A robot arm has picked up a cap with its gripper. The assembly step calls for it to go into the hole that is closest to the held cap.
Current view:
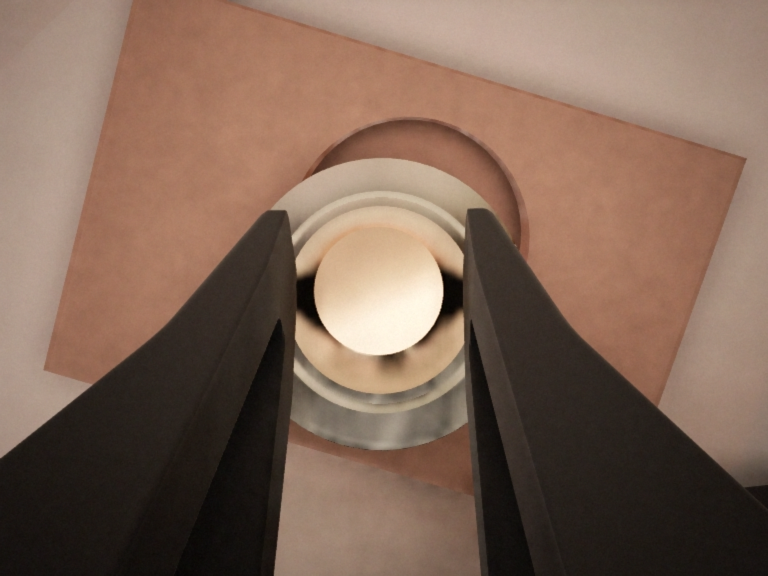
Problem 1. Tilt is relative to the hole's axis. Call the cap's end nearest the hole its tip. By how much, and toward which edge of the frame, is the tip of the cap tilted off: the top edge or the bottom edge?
14.3° toward the bottom edge
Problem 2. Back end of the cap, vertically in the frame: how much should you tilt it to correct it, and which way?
14.3°, down
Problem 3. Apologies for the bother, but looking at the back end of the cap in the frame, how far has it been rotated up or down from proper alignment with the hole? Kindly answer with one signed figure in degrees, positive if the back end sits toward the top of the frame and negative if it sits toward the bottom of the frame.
+14.3°
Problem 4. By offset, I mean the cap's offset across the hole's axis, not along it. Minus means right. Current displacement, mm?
4 mm
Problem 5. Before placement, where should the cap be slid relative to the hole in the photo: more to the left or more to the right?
It should be slid more to the right.
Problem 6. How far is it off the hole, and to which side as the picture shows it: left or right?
4 mm to the left
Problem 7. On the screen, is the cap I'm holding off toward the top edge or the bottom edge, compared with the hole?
bottom
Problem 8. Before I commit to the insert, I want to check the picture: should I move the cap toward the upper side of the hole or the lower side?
Move it toward the upper side in the picture.
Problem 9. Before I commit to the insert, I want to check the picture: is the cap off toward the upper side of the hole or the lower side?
It's off toward the lower side in the picture.
